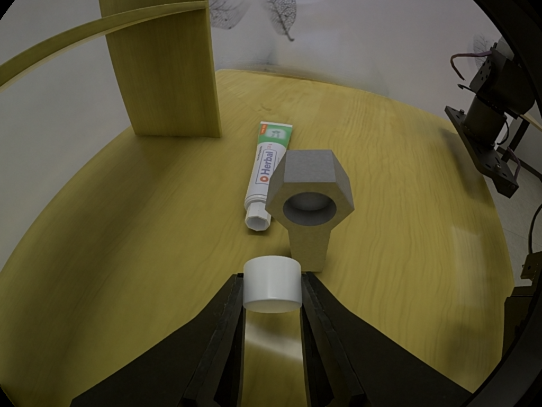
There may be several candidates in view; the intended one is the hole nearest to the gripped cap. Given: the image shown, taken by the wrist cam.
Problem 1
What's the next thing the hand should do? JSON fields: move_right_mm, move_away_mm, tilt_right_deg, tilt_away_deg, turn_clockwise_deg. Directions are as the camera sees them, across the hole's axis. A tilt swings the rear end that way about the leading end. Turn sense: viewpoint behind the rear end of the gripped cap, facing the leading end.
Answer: {"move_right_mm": 15.7, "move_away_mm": -6.0, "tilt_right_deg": -6, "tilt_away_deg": 0, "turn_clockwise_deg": 0}
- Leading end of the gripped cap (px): [272, 267]
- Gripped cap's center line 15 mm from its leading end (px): [272, 300]
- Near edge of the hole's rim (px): [312, 191]
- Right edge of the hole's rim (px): [336, 212]
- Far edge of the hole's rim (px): [307, 226]
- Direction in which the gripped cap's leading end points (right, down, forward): [0.00, -0.76, 0.65]
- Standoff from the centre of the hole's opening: 29.2 mm
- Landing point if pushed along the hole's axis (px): [278, 216]
